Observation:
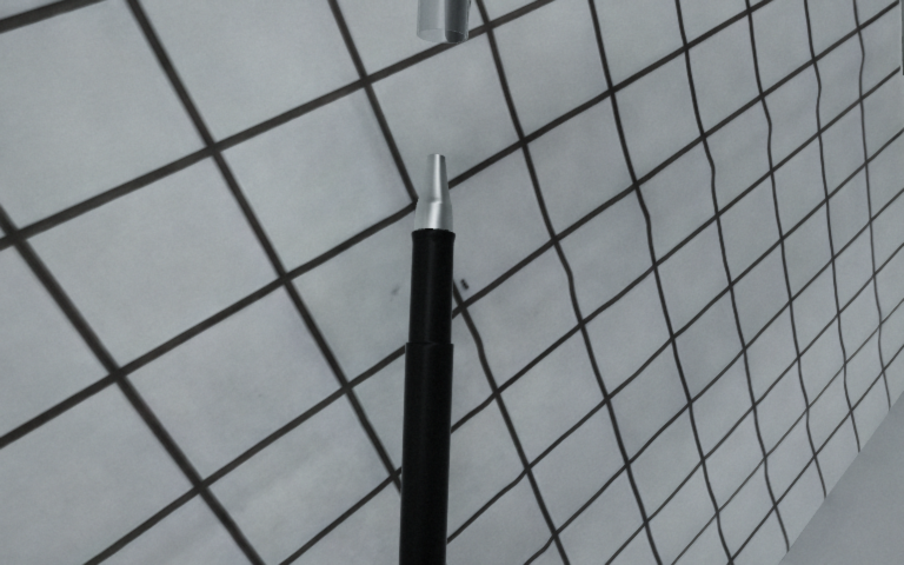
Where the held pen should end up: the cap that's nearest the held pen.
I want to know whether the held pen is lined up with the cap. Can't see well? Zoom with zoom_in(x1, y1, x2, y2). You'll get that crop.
zoom_in(210, 0, 630, 420)
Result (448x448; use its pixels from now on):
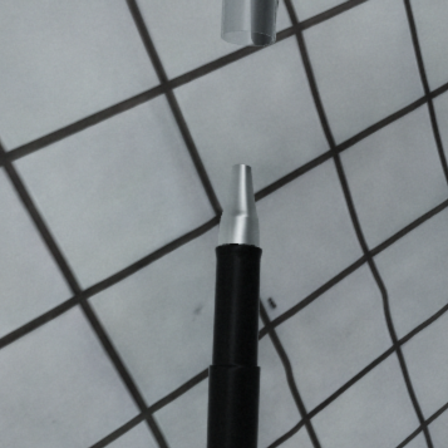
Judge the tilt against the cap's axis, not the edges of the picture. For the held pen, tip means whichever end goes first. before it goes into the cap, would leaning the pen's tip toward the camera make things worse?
no
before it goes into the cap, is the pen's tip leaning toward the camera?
no
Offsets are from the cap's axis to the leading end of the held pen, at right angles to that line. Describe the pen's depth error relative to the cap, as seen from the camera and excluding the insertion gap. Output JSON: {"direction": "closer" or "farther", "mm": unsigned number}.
{"direction": "farther", "mm": 2}
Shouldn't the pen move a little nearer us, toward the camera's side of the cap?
Yes
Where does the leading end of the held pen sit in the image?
(241, 165)
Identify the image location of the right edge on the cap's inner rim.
(273, 40)
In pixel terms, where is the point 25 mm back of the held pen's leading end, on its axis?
(237, 300)
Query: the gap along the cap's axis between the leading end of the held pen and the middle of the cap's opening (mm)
22
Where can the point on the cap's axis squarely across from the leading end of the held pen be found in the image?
(241, 165)
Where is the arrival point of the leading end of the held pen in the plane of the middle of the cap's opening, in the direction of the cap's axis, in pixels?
(247, 41)
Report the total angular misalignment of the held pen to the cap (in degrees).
13
